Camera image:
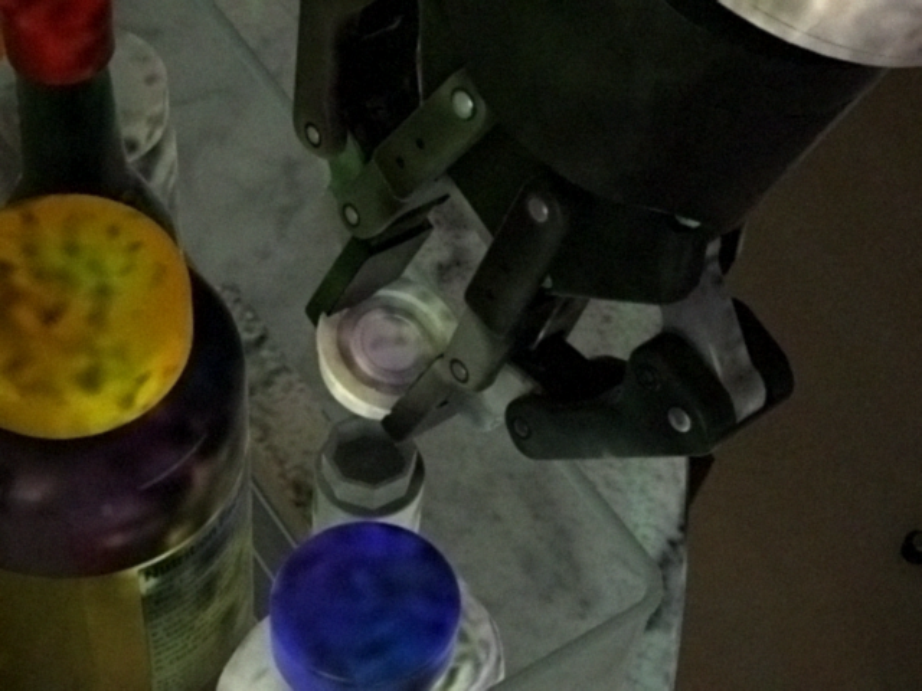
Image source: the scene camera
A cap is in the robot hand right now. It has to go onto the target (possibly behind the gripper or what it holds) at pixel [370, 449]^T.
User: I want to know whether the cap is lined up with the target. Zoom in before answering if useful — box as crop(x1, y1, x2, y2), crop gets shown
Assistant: crop(190, 260, 490, 560)
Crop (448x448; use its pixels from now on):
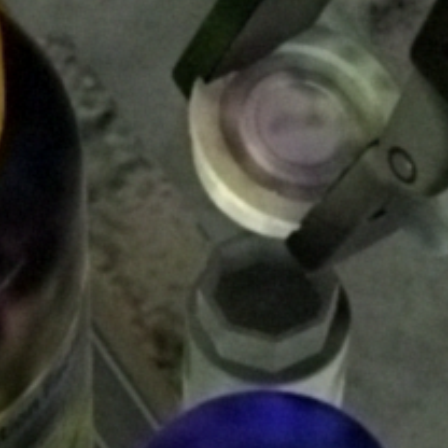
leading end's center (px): (279, 155)
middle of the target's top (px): (268, 282)
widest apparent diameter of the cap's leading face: 182 px
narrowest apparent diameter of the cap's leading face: 158 px
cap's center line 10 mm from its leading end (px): (297, 129)
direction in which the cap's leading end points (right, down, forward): [-0.31, 0.41, 0.86]
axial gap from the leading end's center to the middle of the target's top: 35.6 mm
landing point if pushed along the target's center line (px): (270, 277)
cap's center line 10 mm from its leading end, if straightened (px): (282, 118)

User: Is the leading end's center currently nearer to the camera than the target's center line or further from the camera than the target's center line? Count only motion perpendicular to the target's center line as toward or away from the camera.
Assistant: further

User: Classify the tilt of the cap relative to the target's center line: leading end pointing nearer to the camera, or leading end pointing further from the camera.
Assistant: further

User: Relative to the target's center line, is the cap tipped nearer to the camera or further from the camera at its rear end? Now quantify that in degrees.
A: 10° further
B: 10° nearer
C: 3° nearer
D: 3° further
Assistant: B

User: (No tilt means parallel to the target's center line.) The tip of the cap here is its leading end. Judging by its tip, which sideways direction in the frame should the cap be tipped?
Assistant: Right

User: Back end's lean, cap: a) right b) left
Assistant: a
